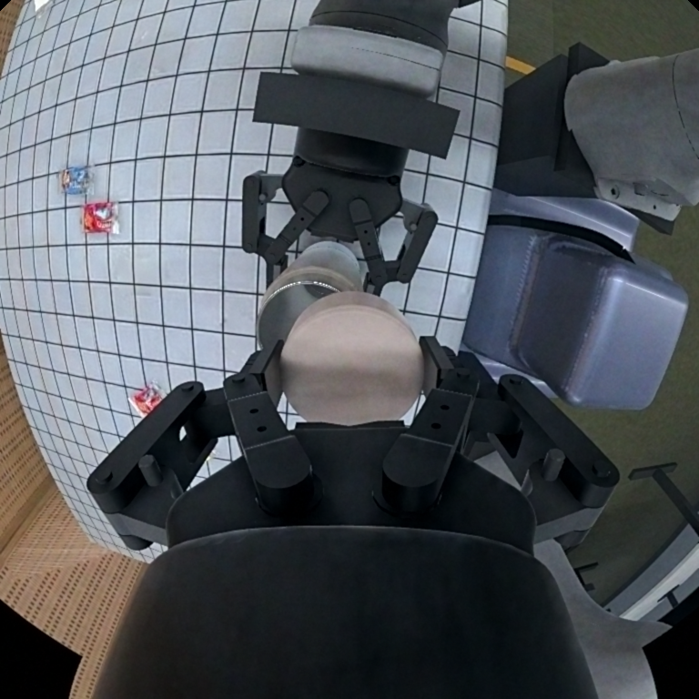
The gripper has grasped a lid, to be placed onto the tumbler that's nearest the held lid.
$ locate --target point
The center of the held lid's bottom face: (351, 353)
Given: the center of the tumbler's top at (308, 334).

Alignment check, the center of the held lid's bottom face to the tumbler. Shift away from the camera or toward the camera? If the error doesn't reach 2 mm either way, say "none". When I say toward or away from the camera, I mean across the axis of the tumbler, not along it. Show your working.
Leading end at (351, 353), tumbler at (308, 334)
Gap along the axis ≈ 9.5 mm
Pushed straight on, it lands at (351, 346)
Its miss has a component of 6.3 px away from the camera
Scale that way ≈ 1.79 px/mm
Offset = 6.3 / 1.79 = 3.5 mm
Final answer: Toward

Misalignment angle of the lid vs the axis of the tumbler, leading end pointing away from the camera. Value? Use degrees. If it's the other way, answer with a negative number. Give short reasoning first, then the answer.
Leading end at (351, 353)
20 mm back along its center line: (351, 372)
If it were straight, that would be at (352, 372)
The difference has a component of 0.3 px toward the camera
At about 2.02 px/mm, that's 0.3 / 2.02 = 0.1 mm
Its rear end leans asin(0.1 / 20) = 0° that way
Final answer: 0

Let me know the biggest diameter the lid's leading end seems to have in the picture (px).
127 px

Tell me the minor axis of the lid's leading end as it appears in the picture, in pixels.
116 px

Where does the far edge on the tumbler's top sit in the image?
(303, 382)

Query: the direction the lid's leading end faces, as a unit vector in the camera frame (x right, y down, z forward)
[0.00, -0.40, 0.92]

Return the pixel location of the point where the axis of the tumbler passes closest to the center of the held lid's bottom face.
(306, 341)
